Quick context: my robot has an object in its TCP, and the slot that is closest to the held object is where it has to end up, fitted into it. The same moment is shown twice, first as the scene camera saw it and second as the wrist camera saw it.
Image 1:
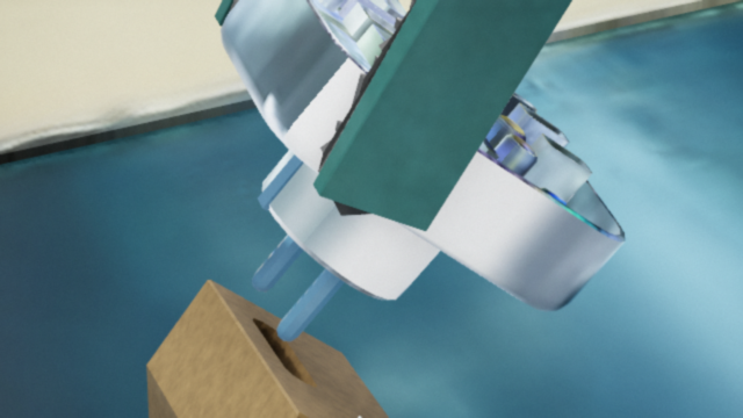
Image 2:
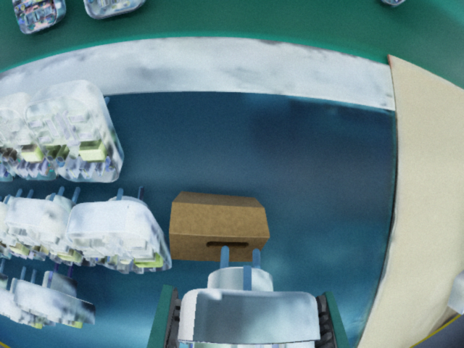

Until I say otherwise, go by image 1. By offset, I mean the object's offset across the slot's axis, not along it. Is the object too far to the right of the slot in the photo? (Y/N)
N
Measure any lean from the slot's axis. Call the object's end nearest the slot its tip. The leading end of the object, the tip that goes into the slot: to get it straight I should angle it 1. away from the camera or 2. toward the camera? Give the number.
2
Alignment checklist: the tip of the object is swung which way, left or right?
left
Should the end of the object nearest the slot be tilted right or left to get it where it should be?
right
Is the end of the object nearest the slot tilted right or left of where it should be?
left
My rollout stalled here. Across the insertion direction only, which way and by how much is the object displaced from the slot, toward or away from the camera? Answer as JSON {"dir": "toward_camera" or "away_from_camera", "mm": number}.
{"dir": "away_from_camera", "mm": 4.0}
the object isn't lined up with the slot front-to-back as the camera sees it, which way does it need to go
forward, toward the camera
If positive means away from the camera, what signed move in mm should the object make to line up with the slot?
-4.0 mm
